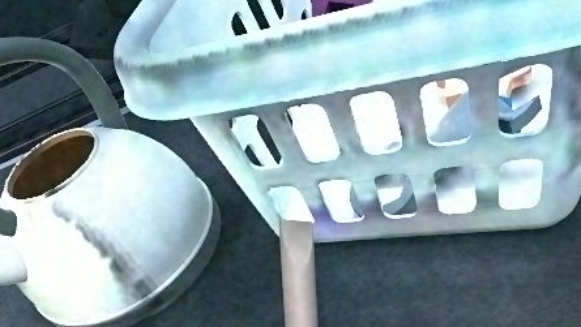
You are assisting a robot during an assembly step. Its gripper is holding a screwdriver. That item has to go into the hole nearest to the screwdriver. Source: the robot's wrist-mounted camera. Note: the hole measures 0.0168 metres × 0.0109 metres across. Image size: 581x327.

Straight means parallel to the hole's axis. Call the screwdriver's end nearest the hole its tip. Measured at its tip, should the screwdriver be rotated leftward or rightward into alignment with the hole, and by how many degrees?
Rightward, 13°
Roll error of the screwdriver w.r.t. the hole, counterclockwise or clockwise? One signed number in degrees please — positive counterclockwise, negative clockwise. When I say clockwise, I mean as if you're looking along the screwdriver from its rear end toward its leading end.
-12
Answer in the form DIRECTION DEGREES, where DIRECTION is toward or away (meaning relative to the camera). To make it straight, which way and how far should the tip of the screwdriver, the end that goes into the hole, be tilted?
away 5
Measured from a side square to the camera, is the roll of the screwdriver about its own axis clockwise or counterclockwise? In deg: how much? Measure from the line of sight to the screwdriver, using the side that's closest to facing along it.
Clockwise, 12°
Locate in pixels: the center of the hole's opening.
(340,13)
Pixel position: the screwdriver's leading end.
(295,221)
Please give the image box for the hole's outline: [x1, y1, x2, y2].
[325, 1, 355, 25]
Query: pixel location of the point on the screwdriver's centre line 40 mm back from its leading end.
(300,310)
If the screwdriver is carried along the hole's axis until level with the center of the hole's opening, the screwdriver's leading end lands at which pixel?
(341,14)
